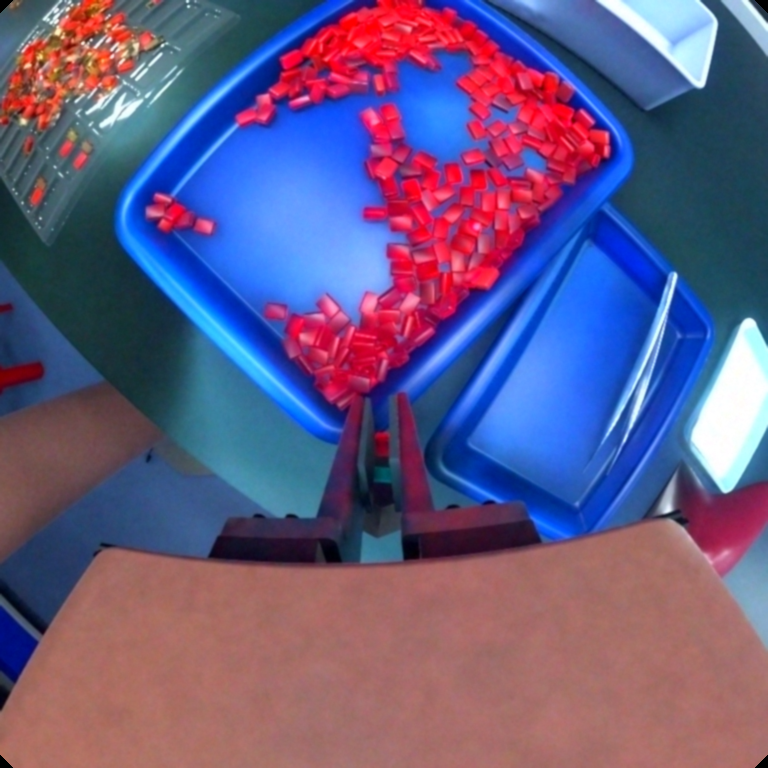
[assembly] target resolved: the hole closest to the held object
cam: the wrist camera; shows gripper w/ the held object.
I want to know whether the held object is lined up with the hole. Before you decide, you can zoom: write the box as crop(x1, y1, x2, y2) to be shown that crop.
crop(330, 400, 430, 500)
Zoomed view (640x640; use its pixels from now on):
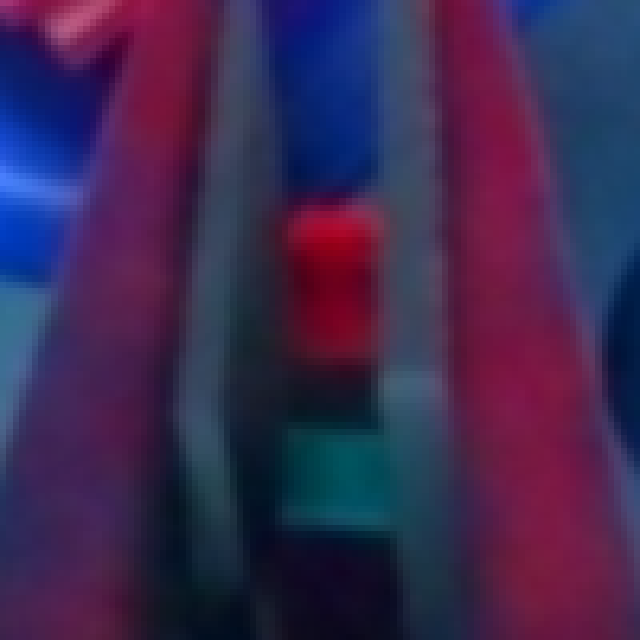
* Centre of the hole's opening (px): [335, 478]
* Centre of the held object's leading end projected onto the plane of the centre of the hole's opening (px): [325, 428]
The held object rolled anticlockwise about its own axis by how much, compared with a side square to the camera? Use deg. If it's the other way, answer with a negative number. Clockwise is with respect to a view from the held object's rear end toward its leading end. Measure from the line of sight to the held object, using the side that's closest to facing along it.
9
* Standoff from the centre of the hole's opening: 0.008 m
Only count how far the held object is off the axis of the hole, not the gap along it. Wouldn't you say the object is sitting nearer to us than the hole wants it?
No
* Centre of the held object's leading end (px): [339, 333]
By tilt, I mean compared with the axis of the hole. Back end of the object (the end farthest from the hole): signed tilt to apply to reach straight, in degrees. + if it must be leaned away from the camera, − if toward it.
16°
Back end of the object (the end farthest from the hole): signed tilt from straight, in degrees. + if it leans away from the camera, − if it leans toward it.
-16°
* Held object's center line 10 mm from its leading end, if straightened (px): [355, 213]
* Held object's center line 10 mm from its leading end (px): [353, 243]
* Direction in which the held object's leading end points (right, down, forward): [-0.10, 0.71, 0.70]
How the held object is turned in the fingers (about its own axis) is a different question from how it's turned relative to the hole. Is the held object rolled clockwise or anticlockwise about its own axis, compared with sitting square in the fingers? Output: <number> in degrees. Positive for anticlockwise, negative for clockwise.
0
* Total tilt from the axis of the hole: 16°
